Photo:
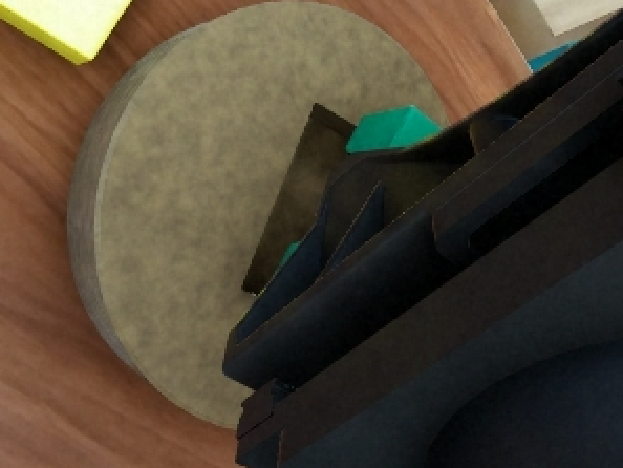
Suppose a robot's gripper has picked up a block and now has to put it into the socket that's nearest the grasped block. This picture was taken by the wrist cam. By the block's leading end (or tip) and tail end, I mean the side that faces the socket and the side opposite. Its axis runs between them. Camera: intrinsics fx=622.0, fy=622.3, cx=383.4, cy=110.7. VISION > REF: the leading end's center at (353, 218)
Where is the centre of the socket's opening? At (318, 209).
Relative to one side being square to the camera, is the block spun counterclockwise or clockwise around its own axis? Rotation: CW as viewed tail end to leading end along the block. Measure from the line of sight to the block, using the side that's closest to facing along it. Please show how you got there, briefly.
Across its leading end, its midline runs from (306, 306) to (394, 139)
Square to the camera, that would run from (343, 316) to (362, 124)
So it's rolled about 25° clockwise
Answer: clockwise

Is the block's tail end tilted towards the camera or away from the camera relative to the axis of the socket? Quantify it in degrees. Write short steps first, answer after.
If it were straight, the block would be seen about 37° from end-on
It's seen about 29° from end-on
Its tail end leans 37 - 29 = 8° towards the camera, so its leading end points away from the camera
Answer: 8 degrees towards

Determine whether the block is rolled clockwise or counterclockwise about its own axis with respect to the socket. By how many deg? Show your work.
Across its leading end, its midline runs from (306, 306) to (394, 139)
Matched to the socket, that would run from (319, 312) to (384, 132)
So it's rolled about 9° clockwise
Answer: 9 degrees clockwise

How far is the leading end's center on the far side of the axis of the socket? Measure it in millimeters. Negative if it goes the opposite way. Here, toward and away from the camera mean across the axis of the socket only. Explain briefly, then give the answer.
Leading end at (353, 218), socket at (318, 209)
Gap along the axis ≈ 10.9 mm
Pushed straight in, it lands at (333, 215)
Its miss has a component of 15.9 px away from the camera
Scale that way ≈ 2.54 px/mm
Offset = 15.9 / 2.54 = 6.3 mm
Answer: 6.3
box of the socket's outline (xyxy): [240, 101, 383, 318]
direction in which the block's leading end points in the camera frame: [-0.52, 0.10, 0.85]
